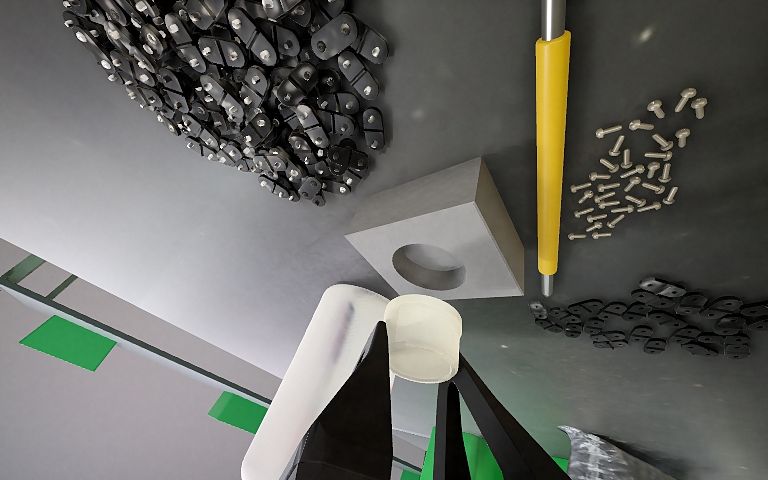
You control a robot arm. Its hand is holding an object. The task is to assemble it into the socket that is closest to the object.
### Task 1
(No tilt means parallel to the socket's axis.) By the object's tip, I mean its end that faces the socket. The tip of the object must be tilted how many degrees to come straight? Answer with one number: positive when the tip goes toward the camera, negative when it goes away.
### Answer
+9°

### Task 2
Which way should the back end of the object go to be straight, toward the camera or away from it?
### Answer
Away from the camera, by 9°.

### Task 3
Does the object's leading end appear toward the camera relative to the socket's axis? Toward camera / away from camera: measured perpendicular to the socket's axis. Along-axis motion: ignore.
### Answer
No

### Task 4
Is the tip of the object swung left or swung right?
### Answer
It's swung left.

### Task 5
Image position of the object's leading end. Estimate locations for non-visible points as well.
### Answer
(422, 317)

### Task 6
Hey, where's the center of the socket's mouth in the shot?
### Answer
(428, 269)

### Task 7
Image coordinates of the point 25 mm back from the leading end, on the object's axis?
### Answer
(417, 364)

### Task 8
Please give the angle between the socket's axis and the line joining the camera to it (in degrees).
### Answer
55°

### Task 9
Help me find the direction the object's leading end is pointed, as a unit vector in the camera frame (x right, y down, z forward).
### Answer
[0.19, -0.65, 0.73]

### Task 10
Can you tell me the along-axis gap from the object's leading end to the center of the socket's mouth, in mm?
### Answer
29.1 mm

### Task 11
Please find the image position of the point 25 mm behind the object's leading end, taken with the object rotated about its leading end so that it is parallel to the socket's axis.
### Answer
(411, 365)

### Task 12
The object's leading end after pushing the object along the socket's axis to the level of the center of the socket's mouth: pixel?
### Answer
(433, 272)

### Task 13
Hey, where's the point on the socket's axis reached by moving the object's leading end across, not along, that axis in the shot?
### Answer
(416, 314)
